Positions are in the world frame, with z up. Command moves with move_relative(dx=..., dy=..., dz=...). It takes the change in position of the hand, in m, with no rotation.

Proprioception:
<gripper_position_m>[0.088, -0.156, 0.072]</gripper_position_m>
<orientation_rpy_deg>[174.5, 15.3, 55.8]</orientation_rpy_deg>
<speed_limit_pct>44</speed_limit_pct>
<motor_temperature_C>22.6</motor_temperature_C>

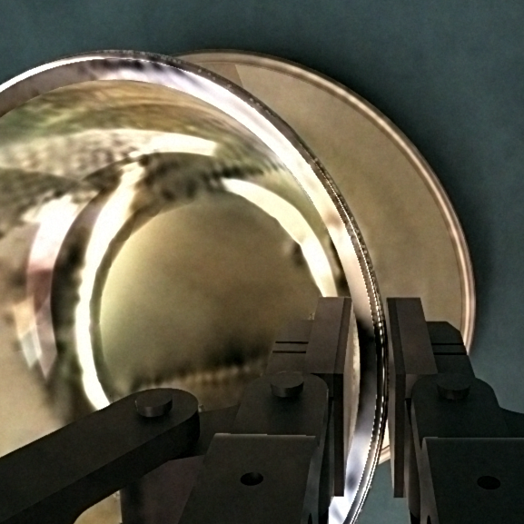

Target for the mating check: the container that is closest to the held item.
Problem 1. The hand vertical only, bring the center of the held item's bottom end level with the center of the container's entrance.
move_relative(dx=0.000, dy=0.000, dz=-0.023)
